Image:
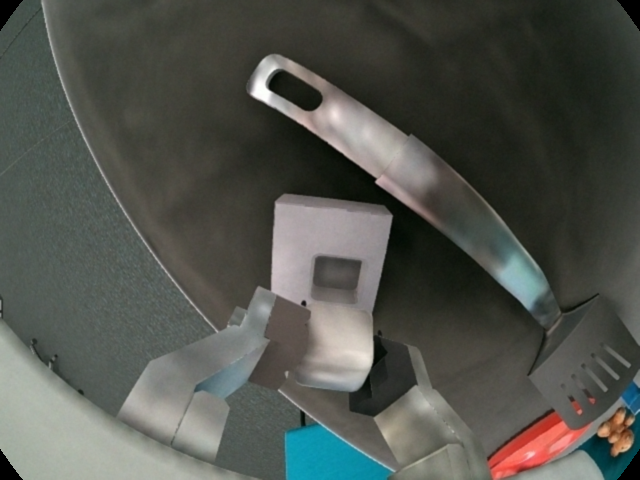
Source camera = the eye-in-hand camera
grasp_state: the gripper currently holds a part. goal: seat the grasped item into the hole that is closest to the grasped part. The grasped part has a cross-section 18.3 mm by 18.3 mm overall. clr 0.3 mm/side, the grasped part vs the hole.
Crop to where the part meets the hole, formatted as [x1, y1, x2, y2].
[230, 230, 440, 440]
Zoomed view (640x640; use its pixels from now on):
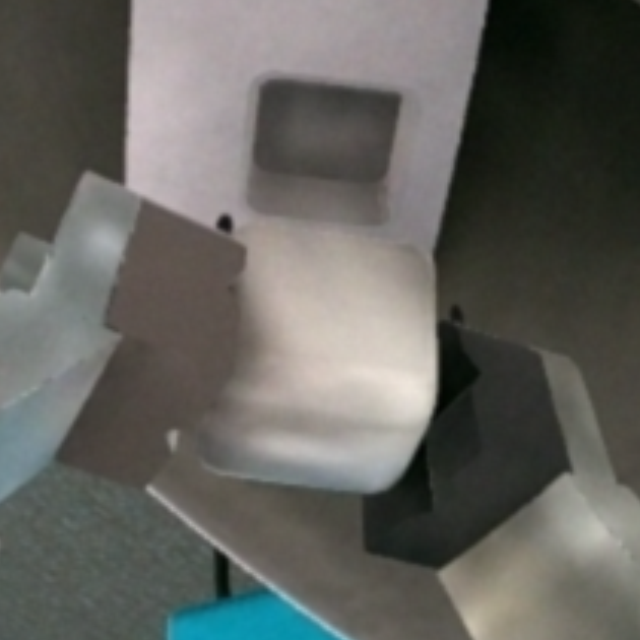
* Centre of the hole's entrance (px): [327, 156]
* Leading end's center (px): [322, 280]
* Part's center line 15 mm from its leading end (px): [307, 420]
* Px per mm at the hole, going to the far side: 7.3
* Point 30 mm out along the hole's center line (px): [326, 313]
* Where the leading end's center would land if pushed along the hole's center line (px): [324, 153]
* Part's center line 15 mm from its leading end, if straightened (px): [320, 393]
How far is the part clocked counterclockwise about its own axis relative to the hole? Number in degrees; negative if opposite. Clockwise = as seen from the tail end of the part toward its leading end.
0
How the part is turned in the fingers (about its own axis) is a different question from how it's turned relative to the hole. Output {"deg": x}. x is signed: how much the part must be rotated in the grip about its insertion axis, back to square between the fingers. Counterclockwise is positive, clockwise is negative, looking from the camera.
{"deg": -21}
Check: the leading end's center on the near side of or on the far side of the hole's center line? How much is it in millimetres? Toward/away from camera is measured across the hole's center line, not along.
Near side, 0.3 mm
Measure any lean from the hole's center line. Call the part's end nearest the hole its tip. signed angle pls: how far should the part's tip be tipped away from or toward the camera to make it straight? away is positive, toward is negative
+15°
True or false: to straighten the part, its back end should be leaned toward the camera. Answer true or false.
true
